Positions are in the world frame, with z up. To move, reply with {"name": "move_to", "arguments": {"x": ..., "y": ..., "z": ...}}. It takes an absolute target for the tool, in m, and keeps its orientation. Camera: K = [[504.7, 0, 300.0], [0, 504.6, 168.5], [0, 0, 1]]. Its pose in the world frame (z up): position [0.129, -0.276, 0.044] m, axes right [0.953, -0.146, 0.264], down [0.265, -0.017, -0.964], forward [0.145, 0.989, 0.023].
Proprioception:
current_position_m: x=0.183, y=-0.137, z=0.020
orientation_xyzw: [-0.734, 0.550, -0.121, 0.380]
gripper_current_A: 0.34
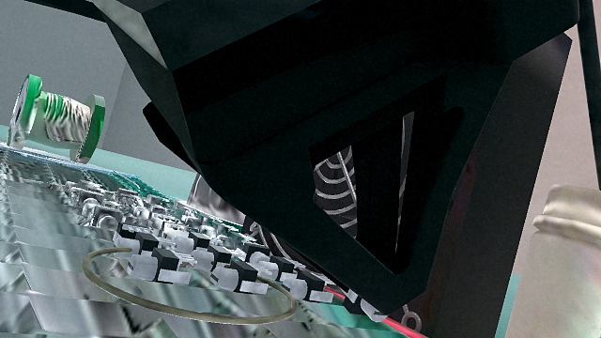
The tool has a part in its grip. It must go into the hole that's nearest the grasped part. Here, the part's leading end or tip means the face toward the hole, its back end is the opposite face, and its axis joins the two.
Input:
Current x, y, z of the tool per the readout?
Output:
x=0.183, y=-0.137, z=0.020

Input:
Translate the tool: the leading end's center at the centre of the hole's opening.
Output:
{"name": "move_to", "arguments": {"x": 0.180, "y": -0.139, "z": 0.018}}
